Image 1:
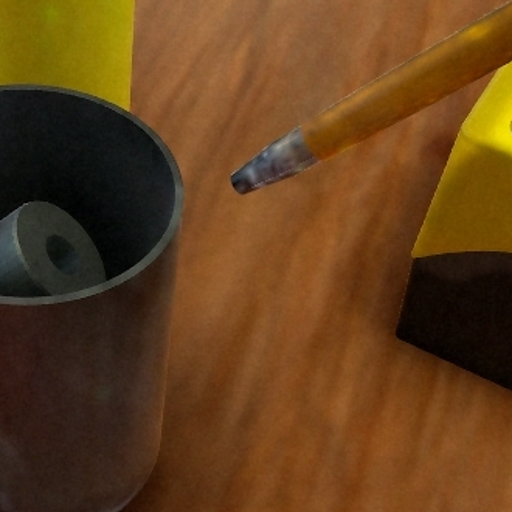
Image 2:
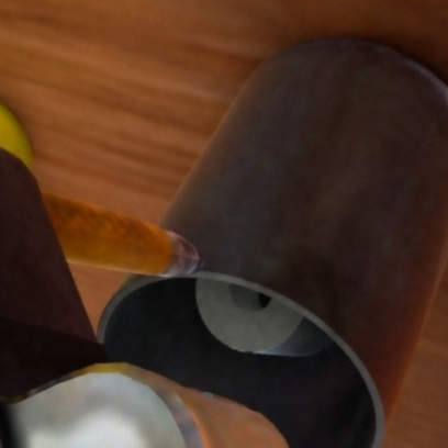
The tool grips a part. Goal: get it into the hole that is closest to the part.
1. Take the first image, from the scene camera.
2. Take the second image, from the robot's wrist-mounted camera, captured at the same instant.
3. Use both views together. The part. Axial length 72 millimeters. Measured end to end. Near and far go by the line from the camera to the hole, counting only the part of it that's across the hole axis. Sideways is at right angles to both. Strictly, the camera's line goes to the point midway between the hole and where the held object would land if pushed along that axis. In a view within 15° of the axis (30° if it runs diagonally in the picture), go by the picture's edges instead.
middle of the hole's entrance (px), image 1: (63, 254)
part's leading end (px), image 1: (238, 184)
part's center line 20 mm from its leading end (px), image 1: (359, 116)
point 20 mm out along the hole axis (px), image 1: (162, 190)
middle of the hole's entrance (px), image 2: (251, 289)
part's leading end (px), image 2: (192, 260)
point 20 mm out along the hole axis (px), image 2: (191, 277)
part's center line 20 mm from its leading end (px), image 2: (123, 243)
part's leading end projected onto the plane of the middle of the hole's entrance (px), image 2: (290, 281)
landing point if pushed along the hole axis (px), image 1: (69, 291)
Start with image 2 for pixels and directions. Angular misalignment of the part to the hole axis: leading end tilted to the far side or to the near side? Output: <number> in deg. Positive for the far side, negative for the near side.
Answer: 4.1
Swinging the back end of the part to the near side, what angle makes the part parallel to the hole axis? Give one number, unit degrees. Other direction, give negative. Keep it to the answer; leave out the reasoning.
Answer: -4.1
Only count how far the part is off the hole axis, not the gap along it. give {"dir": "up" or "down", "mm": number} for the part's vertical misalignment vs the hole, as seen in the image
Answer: {"dir": "up", "mm": 2.3}
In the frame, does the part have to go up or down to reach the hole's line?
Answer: It has to go down in the frame.
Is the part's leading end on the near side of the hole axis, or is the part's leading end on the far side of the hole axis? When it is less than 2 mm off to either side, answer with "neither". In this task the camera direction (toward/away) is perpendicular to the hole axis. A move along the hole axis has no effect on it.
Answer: near side
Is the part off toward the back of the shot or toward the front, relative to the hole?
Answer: Toward the front
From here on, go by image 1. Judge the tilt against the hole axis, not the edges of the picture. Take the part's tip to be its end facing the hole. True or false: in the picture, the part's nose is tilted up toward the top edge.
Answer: True
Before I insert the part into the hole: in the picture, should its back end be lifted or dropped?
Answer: Lifted
